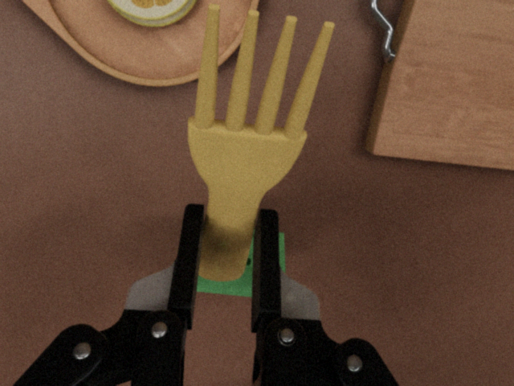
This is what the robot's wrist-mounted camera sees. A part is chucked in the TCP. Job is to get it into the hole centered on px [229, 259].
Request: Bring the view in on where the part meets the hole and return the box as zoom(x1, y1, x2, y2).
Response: zoom(110, 150, 330, 370)
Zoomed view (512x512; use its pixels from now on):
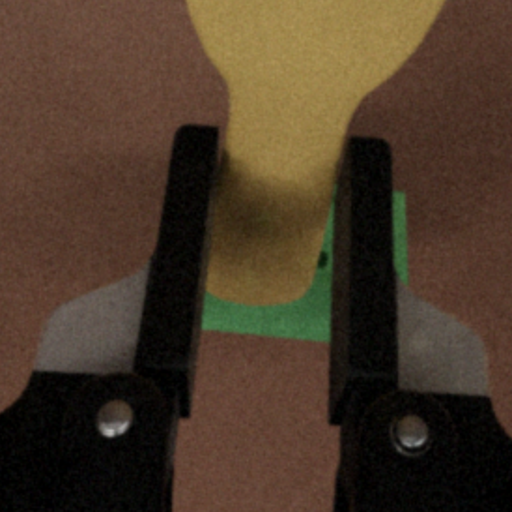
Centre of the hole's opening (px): (278, 255)
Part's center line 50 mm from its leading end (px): (267, 229)
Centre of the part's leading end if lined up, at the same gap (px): (280, 250)
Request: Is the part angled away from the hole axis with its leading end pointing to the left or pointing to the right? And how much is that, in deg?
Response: Right, 1.3°
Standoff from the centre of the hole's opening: 2 mm
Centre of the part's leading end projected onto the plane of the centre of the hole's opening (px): (251, 302)
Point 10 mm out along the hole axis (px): (285, 235)
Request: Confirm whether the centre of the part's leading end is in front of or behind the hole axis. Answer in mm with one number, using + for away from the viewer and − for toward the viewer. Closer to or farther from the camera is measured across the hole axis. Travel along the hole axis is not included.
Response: -14
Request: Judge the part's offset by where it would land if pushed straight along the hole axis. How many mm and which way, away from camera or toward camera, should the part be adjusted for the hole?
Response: 14 mm away from the camera.
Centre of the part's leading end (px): (252, 298)
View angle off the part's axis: 14.8°
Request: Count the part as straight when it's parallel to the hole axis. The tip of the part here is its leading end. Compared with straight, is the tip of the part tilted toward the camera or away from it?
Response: The tip is tilted 11.4° away from the camera.
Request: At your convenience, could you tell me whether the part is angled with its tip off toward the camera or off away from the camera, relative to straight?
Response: Away
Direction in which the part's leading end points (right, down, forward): [-0.15, 0.46, 0.88]
